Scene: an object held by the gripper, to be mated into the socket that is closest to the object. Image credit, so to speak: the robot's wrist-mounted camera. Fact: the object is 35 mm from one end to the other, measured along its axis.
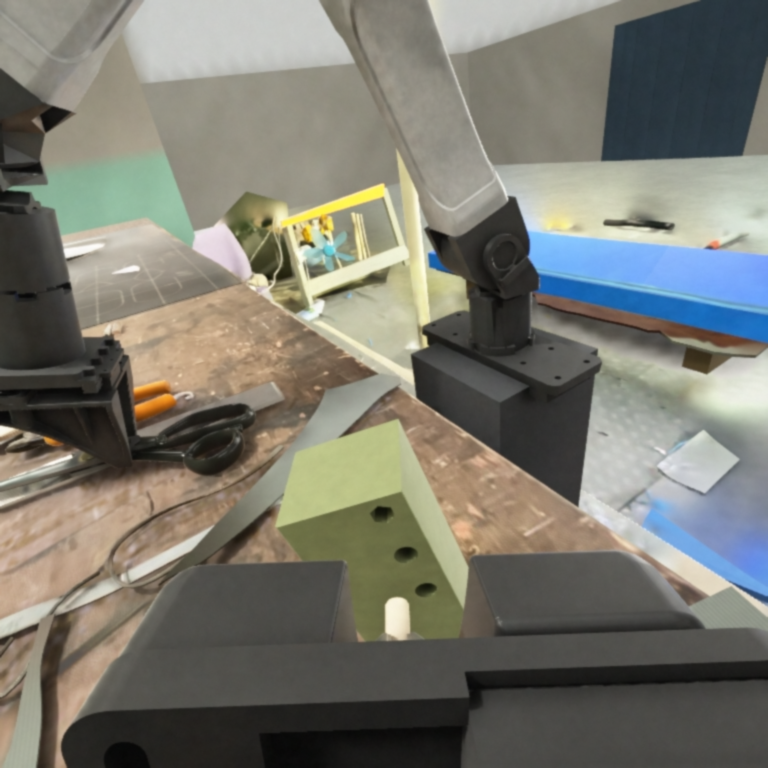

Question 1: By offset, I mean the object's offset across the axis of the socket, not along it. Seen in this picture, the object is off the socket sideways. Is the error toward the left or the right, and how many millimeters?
Toward the left, 4 mm
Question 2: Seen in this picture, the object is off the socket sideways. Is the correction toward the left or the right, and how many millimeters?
Toward the right, 4 mm
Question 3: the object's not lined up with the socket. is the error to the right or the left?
to the left
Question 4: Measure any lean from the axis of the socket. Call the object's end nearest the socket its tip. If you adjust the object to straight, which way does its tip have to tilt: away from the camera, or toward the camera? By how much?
Away from the camera, 13 degrees
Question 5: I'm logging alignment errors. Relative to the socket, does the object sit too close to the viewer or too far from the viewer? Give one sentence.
It sits too far from the viewer.
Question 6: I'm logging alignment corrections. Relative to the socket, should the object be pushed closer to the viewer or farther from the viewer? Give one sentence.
It should be pushed closer to the viewer.
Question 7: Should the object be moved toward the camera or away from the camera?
toward the camera
